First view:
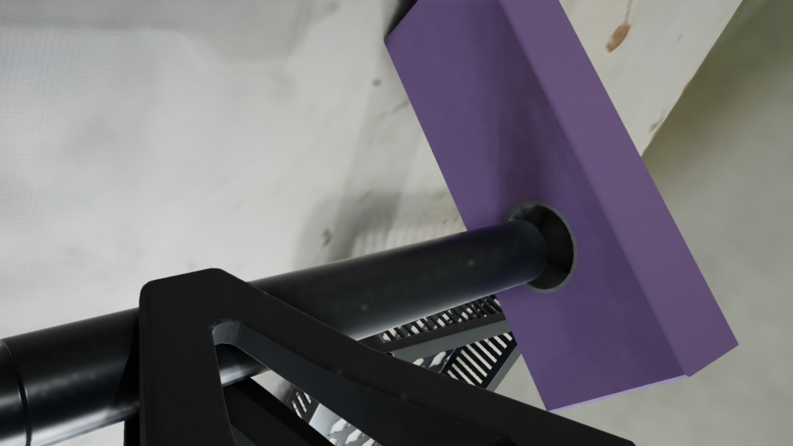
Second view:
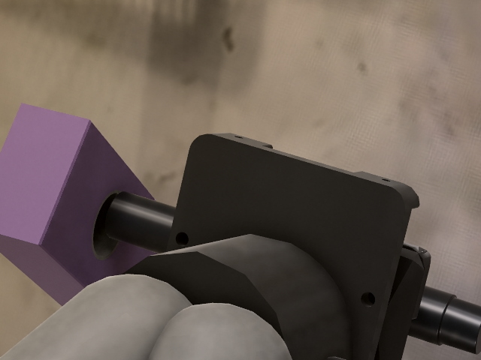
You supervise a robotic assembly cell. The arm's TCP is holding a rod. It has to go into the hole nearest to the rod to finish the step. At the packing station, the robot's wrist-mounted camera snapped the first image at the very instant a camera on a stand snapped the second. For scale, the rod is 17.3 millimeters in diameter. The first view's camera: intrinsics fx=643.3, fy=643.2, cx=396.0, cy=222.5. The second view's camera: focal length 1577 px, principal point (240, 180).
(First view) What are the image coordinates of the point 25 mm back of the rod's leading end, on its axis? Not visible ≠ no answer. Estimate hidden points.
(460, 267)

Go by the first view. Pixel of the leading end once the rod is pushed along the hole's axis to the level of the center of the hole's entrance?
(523, 249)

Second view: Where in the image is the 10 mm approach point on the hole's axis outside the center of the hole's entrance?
(134, 231)

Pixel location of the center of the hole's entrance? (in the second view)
(109, 225)

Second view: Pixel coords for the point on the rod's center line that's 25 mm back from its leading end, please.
(179, 234)

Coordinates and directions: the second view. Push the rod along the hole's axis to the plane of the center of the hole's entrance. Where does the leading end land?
(115, 214)

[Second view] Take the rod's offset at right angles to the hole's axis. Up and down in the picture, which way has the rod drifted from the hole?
Up

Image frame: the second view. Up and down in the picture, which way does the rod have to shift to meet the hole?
Down

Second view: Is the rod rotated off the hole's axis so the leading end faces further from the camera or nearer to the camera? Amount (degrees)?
Further, 1 degree

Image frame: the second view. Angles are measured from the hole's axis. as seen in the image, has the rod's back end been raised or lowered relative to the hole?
it's been lowered.

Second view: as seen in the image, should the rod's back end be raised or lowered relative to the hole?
it should be raised.

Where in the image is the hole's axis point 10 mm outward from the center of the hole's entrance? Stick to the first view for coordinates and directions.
(512, 254)

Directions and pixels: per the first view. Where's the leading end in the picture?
(521, 250)

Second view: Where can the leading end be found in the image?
(117, 214)

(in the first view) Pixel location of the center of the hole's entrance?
(536, 247)

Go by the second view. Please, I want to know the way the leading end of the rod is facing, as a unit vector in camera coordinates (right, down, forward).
[-0.89, -0.27, 0.37]

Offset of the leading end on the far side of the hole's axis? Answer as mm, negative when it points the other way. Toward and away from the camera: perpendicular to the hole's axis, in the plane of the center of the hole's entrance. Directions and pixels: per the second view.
2
